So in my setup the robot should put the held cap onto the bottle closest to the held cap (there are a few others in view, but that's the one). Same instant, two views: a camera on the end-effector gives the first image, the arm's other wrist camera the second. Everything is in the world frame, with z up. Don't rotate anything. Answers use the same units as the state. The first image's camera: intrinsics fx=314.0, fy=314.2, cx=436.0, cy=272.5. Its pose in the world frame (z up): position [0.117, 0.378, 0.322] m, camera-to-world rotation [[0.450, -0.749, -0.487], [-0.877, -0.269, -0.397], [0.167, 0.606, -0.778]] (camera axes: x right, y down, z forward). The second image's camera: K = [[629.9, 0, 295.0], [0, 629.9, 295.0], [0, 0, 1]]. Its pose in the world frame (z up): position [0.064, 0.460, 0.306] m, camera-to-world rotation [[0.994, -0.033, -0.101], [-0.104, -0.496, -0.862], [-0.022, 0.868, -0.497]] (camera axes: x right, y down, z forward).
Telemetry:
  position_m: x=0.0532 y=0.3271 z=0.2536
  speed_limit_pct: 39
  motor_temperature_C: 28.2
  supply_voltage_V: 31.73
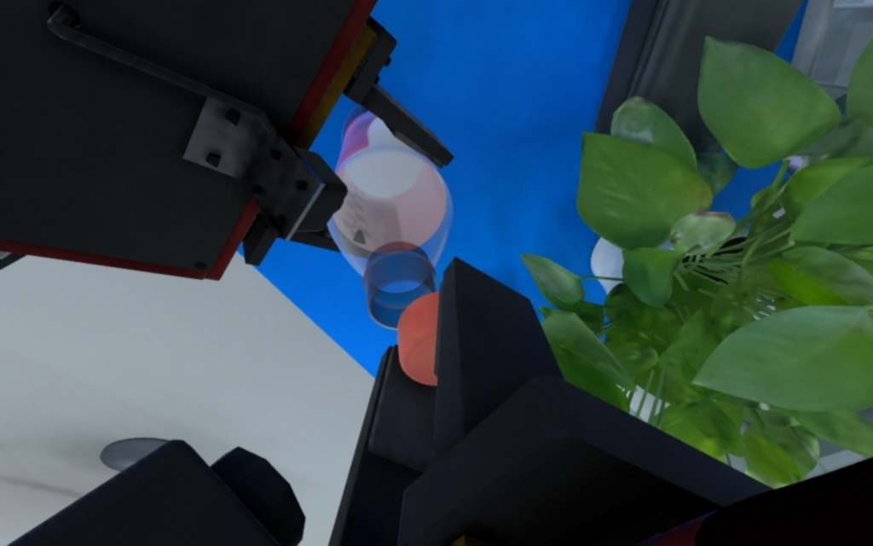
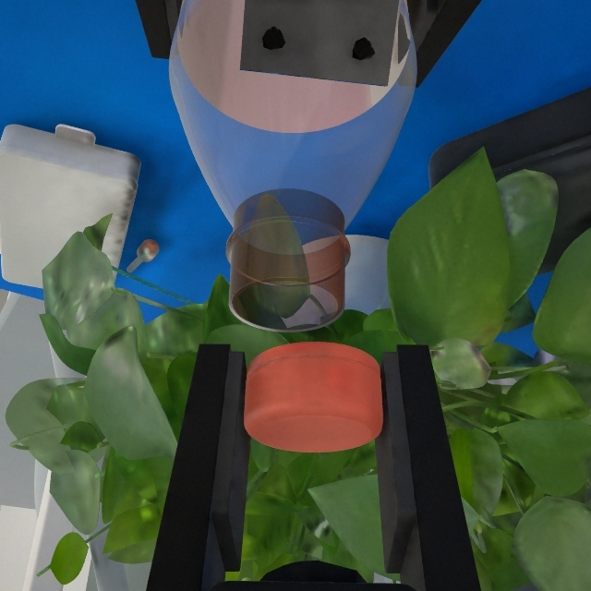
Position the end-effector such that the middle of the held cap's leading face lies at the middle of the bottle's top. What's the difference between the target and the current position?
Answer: x=-0.0051 y=0.0107 z=-0.0104

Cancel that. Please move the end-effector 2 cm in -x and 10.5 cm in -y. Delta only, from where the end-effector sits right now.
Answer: x=-0.0200 y=-0.1050 z=0.0000
